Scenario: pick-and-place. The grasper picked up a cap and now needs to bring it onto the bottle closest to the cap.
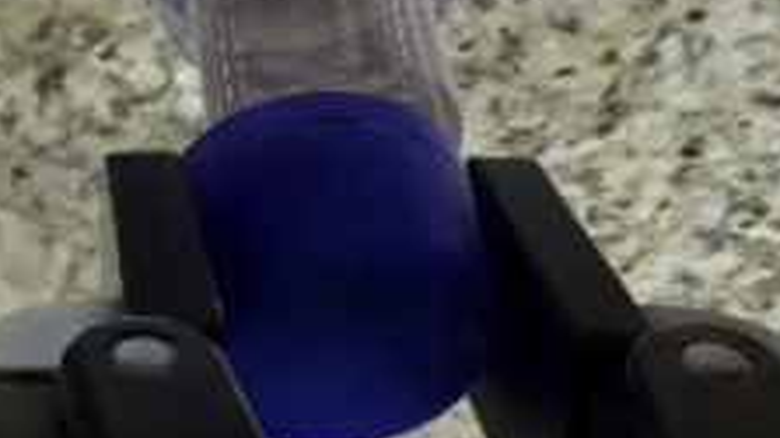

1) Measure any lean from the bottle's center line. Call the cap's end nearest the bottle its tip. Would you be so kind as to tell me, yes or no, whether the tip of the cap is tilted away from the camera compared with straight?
Yes
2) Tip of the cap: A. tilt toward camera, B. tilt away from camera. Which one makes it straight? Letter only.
A
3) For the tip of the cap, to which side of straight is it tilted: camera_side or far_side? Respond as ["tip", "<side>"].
["tip", "far_side"]
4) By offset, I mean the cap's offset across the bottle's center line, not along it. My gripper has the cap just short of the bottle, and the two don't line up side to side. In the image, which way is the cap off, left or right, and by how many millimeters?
Left, 3.3 mm
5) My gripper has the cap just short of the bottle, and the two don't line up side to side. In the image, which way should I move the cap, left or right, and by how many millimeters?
Right, 3.3 mm
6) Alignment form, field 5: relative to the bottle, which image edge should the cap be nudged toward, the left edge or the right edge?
Right edge
